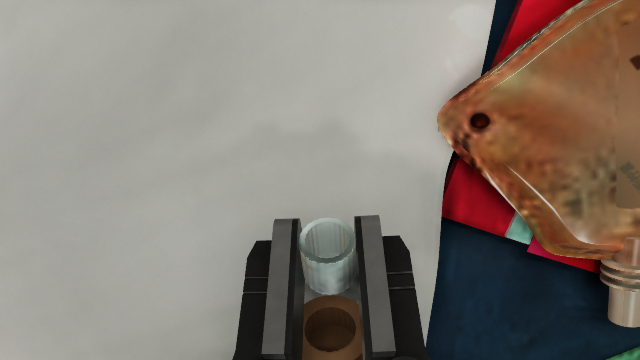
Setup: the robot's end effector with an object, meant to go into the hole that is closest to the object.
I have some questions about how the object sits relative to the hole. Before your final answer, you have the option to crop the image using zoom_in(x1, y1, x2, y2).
zoom_in(230, 130, 460, 360)
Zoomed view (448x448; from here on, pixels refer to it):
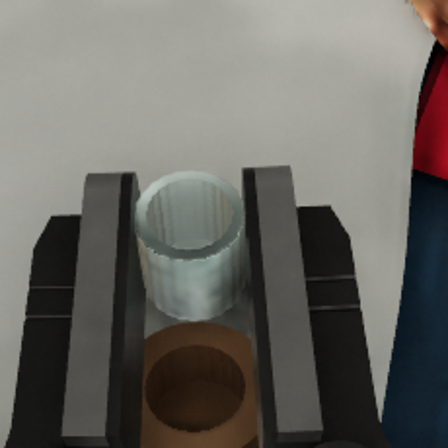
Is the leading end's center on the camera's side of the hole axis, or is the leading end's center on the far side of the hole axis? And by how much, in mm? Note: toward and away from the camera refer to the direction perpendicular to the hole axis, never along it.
4.3 mm to the far side
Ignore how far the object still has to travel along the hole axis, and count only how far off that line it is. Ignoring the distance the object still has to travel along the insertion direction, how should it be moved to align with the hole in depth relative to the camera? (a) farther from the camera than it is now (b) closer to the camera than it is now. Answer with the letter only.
b
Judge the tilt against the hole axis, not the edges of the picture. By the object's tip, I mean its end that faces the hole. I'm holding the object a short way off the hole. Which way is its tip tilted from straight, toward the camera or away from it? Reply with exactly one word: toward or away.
away
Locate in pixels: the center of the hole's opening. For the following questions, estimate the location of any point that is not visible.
(194, 386)
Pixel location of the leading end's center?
(195, 277)
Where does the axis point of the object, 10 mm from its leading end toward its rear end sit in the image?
(191, 239)
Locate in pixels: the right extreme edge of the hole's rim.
(245, 381)
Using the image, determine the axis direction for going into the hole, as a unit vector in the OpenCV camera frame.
[0.08, 0.80, 0.59]
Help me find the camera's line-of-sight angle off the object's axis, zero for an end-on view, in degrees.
32
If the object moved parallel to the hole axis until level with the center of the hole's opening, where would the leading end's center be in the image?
(203, 363)
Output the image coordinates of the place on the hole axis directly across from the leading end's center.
(185, 300)
